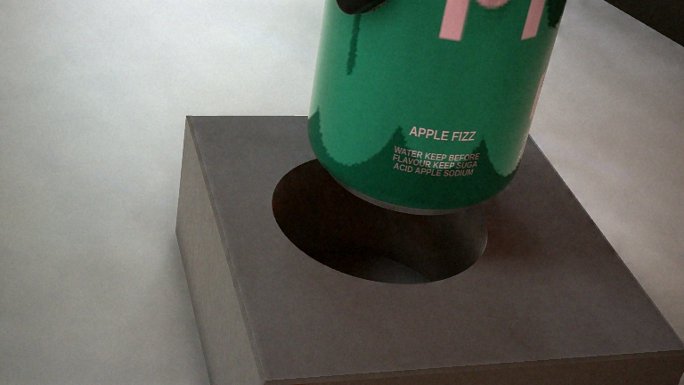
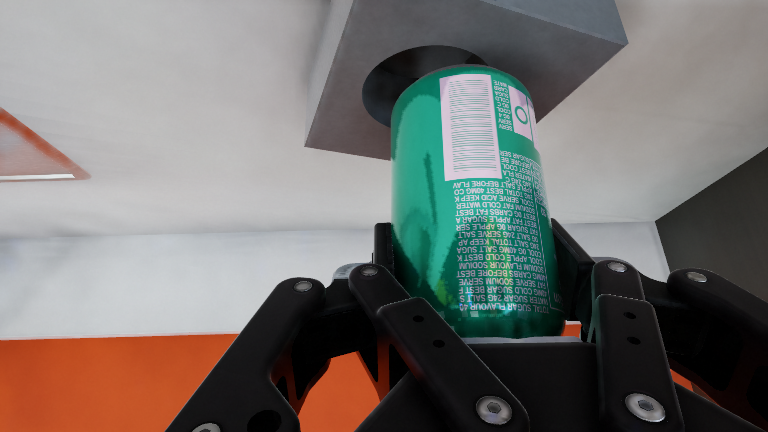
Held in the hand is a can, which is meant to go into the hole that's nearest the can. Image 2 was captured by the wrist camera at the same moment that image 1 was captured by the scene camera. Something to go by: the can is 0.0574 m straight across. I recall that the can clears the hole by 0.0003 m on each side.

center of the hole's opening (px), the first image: (380, 213)
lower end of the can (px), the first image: (408, 163)
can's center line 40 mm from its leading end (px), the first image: (436, 31)
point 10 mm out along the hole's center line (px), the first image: (387, 182)
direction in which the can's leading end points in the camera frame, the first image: [-0.14, 0.80, 0.58]
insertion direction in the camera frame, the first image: [-0.16, 0.82, 0.55]
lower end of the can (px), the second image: (458, 102)
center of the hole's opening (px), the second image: (427, 95)
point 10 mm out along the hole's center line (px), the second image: (428, 113)
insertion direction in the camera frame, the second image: [-0.03, -0.92, 0.39]
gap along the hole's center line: 9 mm
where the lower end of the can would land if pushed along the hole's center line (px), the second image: (456, 85)
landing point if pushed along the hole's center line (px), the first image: (402, 191)

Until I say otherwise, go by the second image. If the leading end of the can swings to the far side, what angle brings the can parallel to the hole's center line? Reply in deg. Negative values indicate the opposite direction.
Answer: 0.4

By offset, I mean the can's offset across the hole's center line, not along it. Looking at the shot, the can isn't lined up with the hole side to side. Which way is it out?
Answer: Right

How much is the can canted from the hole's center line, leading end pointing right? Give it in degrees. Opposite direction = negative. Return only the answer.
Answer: 1.9

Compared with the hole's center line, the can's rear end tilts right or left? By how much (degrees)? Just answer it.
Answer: left, 1.9°

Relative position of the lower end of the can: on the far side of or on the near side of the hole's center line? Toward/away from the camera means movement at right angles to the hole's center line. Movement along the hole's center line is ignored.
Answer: near side

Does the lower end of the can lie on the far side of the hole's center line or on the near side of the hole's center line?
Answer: near side
